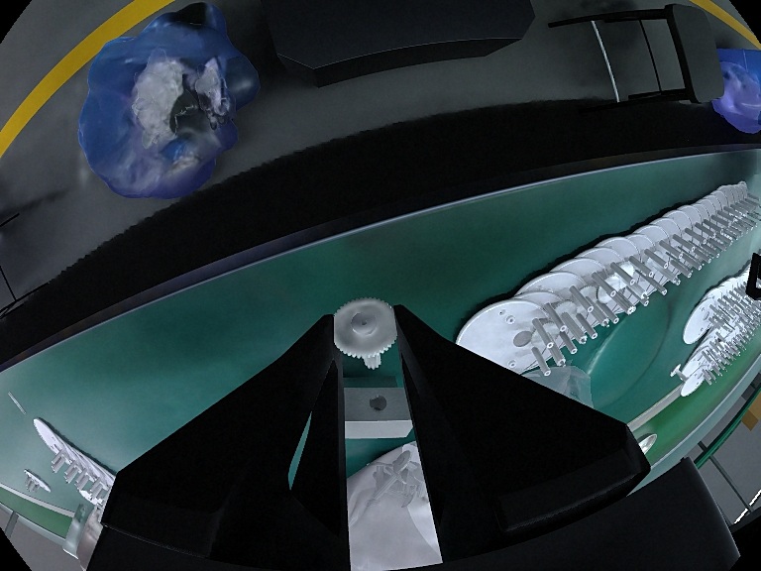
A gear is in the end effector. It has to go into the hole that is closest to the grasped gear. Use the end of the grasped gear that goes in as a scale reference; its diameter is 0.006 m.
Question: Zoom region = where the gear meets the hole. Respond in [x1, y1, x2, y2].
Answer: [290, 310, 420, 440]
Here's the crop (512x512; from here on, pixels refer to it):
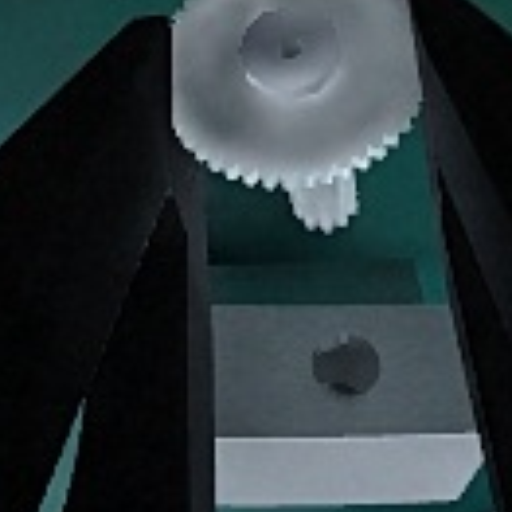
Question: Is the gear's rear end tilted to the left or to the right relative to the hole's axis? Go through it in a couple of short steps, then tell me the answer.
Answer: Leading end at [326, 203]
20 mm back along its center line: [301, 96]
If it were straight, that would be at [344, 84]
The difference has a component of 39.7 px to the left
At about 12.48 px/mm, that's 39.7 / 12.48 = 3.2 mm
Its rear end leans asin(3.2 / 20) = 9° that way, so its leading end points to the right
Answer: left
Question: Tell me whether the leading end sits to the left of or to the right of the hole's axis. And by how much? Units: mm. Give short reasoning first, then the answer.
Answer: Leading end at [326, 203], hole at [345, 365]
Gap along the axis ≈ 34.1 mm
Pushed straight in, it lands at [305, 341]
Its miss has a component of 44.9 px to the left
Scale that way ≈ 8.57 px/mm
Offset = 44.9 / 8.57 = 5.2 mm
Answer: 5.2 mm left
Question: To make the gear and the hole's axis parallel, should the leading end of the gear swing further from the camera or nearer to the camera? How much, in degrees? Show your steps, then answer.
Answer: Leading end at [326, 203]
20 mm back along its center line: [301, 96]
If it were straight, that would be at [344, 84]
The difference has a component of 18.1 px nearer to the camera
At about 10.29 px/mm, that's 18.1 / 10.29 = 1.8 mm
Its rear end leans asin(1.8 / 20) = 5° that way, so its leading end points further from the camera
Answer: 5 degrees nearer
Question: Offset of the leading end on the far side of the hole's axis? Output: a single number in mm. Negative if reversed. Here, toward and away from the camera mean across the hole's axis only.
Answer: 2.1
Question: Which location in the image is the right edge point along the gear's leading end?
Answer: [357, 207]
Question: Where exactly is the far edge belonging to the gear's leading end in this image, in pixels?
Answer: [331, 175]
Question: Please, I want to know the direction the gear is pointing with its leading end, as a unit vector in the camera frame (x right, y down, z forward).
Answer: [0.08, 0.63, 0.77]
